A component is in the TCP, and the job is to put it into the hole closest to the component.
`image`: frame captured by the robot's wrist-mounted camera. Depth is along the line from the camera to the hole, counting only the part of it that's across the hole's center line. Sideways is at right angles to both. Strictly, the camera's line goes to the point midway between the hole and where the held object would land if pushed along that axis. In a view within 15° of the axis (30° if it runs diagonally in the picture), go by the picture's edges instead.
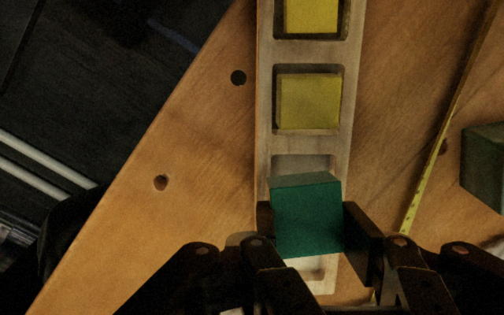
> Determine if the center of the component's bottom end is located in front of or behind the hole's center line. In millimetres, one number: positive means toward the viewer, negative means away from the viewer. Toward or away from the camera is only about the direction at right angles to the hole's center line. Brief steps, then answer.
Leading end at [299, 205], hole at [301, 185]
Gap along the axis ≈ 28.3 mm
Pushed straight in, it lands at [291, 182]
Its miss has a component of 6.7 px toward the viewer
Scale that way ≈ 1.52 px/mm
Offset = 6.7 / 1.52 = 4.4 mm
So: +4.4

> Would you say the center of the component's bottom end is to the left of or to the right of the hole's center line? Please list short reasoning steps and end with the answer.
Leading end at [299, 205], hole at [301, 185]
Gap along the axis ≈ 28.3 mm
Pushed straight in, it lands at [291, 182]
Its miss has a component of 8.8 px to the left
Scale that way ≈ 1.7 px/mm
Offset = 8.8 / 1.7 = 5.2 mm
So: Left

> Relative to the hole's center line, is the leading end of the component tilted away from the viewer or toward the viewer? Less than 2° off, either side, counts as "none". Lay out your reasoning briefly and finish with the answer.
If it were straight, the component would be seen about 30° from end-on
It's seen about 20° from end-on
Its tail end leans 30 - 20 = 10° toward the viewer, so its leading end points away from the viewer
So: Away

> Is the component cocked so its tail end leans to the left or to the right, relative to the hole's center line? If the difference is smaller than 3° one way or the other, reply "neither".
Right

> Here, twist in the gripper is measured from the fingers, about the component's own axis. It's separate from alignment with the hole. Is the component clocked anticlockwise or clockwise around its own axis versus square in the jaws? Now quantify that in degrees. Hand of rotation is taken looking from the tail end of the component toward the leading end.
Anticlockwise, 7°

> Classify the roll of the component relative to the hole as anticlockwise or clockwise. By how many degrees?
Anticlockwise, 6°

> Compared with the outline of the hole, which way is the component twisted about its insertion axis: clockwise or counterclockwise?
It's twisted counterclockwise.
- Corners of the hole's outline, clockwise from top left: [270, 154], [336, 154], [330, 214], [268, 215]
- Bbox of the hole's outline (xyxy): [268, 154, 336, 215]
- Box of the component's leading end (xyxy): [264, 169, 332, 240]
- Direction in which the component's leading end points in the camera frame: [-0.04, -0.17, 0.98]
